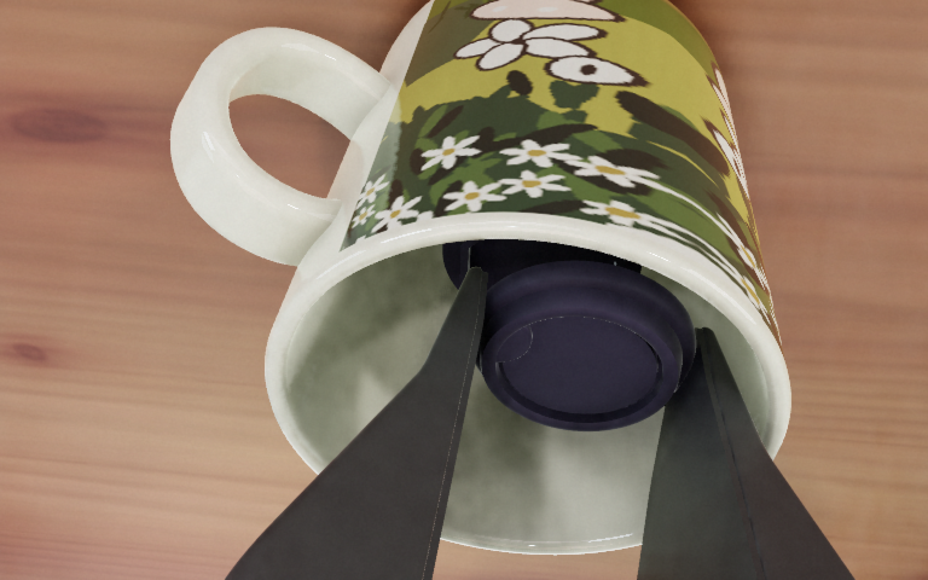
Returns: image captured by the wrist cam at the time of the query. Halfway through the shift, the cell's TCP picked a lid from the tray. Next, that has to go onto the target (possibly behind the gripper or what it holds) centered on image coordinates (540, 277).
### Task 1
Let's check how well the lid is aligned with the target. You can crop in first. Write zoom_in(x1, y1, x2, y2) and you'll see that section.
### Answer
zoom_in(440, 40, 870, 470)
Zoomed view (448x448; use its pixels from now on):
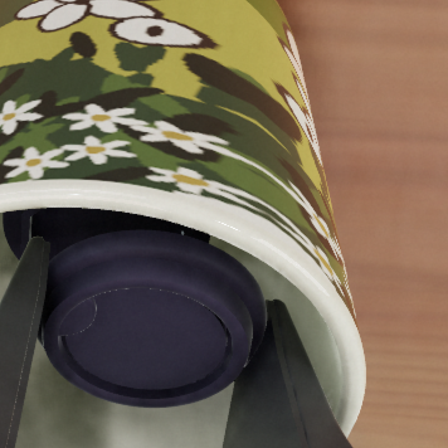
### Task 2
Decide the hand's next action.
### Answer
Shift the lid 7.6 mm to the left and 5.1 mm away from the viewer. Then slide it straight on.
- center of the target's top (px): [104, 247]
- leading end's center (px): [147, 311]
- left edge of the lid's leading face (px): [30, 301]
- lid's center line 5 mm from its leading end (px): [145, 336]
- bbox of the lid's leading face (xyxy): [31, 228, 267, 383]
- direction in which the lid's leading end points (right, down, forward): [0.13, -0.73, 0.67]
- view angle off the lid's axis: 49°
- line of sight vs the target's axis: 45°
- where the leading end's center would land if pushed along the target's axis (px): [151, 229]
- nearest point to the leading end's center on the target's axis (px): [97, 329]
